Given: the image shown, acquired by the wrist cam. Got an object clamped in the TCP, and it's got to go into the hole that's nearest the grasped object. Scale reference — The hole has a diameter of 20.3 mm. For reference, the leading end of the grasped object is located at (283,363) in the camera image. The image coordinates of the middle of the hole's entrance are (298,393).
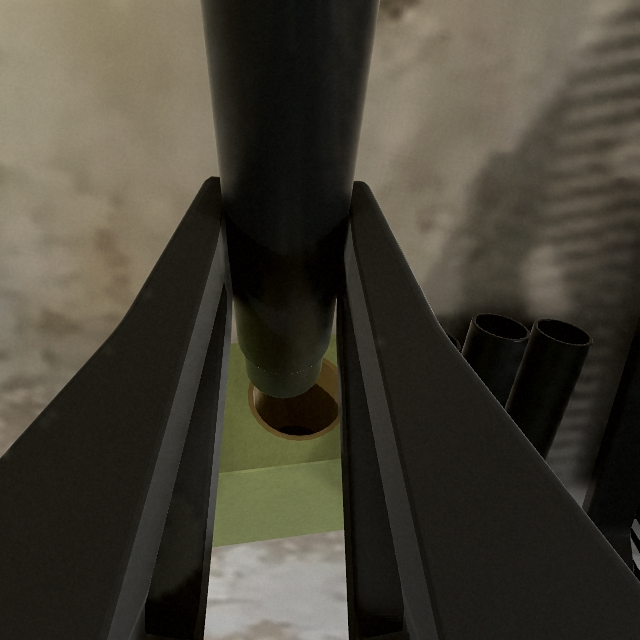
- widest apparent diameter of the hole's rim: 91 px
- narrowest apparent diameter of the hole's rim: 80 px
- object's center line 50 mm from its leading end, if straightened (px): (289,174)
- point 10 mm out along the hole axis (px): (300,370)
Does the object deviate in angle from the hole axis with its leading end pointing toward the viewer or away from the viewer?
away
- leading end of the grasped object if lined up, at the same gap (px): (301,357)
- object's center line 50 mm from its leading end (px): (286,192)
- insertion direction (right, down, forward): [-0.06, 0.58, 0.81]
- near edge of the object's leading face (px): (281,398)
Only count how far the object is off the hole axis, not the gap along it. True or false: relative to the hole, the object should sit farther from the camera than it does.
True
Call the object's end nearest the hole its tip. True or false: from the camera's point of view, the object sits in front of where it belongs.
True
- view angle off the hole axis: 29 degrees
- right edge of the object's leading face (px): (321,365)
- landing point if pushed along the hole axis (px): (282,400)
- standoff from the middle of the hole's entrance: 15 mm
